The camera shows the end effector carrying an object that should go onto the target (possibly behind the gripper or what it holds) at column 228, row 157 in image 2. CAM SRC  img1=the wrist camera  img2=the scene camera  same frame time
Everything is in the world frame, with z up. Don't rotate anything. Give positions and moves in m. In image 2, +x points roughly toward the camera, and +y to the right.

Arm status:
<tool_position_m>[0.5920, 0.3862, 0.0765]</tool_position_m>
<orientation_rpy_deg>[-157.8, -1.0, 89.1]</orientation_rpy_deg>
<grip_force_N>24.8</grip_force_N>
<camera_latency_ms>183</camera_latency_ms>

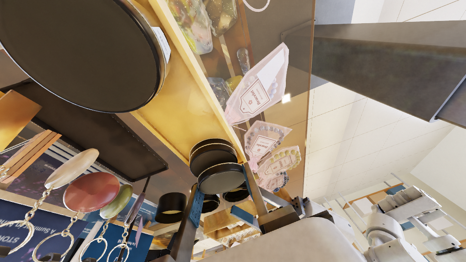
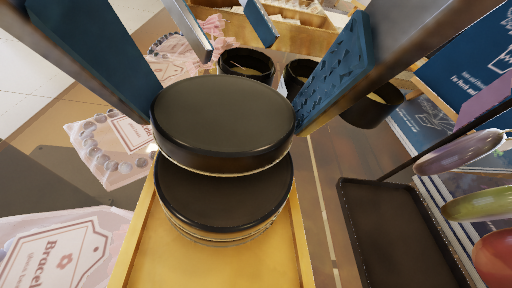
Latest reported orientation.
[-157.8, -1.0, 89.1]
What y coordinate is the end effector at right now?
0.3862 m
